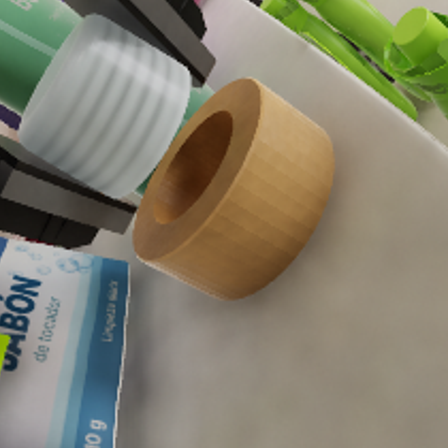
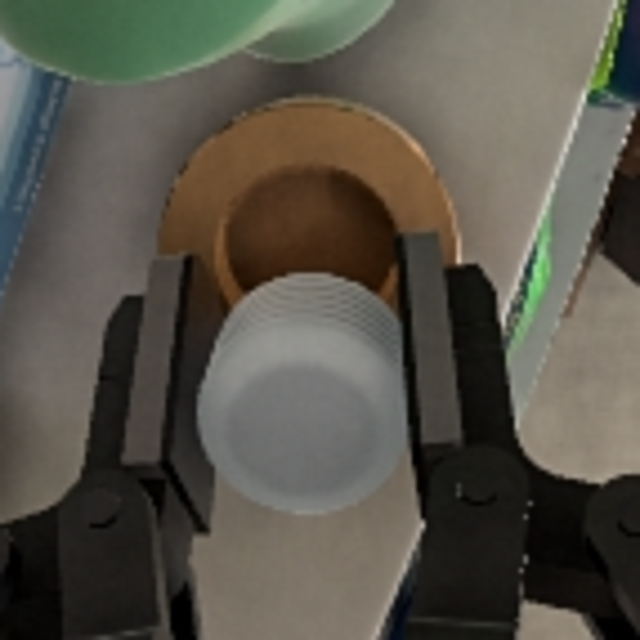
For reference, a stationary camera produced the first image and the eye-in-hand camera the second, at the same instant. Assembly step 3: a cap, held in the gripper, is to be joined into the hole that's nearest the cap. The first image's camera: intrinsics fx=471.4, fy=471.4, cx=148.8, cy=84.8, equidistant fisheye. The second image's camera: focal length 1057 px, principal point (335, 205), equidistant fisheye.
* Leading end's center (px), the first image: (146, 131)
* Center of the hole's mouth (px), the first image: (191, 165)
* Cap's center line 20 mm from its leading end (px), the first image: (60, 81)
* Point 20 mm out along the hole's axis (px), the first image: (121, 121)
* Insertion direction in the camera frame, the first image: [0.82, 0.55, 0.17]
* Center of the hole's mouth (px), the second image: (307, 255)
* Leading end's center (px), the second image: (312, 364)
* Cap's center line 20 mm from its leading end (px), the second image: (300, 422)
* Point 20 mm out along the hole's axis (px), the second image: (301, 283)
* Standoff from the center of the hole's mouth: 17.0 mm
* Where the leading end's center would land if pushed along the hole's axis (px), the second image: (316, 334)
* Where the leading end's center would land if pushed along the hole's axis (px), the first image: (212, 173)
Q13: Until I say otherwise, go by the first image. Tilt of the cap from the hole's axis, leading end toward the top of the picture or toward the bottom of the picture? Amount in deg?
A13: Up, 3°
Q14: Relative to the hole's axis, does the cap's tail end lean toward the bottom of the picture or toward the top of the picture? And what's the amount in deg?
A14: Down, 3°
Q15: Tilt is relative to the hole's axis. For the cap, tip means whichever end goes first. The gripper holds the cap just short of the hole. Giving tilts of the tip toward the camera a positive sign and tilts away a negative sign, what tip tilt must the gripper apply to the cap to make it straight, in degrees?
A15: +6°
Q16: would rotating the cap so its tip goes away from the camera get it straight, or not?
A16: no
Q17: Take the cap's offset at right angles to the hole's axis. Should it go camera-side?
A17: No.
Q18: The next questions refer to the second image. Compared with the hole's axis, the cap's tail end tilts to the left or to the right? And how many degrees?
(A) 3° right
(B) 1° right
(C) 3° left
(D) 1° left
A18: C
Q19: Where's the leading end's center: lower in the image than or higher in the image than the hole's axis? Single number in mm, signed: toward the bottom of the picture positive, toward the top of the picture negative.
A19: 13.7
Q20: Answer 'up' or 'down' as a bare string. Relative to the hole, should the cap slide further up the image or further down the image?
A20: up
